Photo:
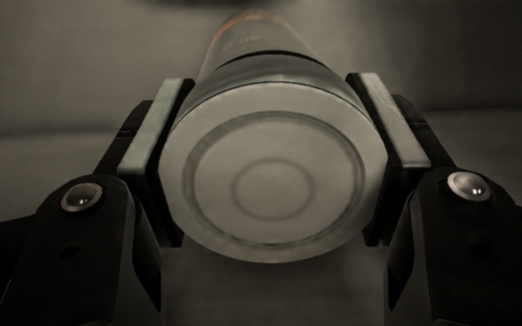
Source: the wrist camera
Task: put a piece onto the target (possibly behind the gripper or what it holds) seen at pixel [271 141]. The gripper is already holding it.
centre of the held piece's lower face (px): (271, 151)
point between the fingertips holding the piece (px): (270, 105)
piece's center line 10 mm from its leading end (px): (272, 182)
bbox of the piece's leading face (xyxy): [173, 54, 369, 219]
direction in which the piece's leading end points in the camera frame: [0.00, -0.59, 0.80]
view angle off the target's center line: 27°
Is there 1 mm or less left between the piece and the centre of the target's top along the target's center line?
no
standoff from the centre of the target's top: 6.7 mm
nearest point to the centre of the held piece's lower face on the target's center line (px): (274, 155)
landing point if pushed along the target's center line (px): (268, 137)
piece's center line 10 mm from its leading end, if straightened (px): (275, 177)
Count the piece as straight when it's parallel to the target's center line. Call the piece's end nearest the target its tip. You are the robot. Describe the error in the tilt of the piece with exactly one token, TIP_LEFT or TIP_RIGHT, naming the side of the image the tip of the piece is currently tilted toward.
TIP_RIGHT
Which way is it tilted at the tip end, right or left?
right
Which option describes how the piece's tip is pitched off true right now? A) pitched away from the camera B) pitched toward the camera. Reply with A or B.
B
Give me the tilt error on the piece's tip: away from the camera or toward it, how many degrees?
Toward the camera, 5°
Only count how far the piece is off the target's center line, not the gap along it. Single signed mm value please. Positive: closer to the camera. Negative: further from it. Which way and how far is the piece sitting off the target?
1.1
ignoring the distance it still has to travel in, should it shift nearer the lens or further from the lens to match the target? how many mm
further from the lens, 1.1 mm
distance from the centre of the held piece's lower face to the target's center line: 1.2 mm
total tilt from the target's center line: 7°
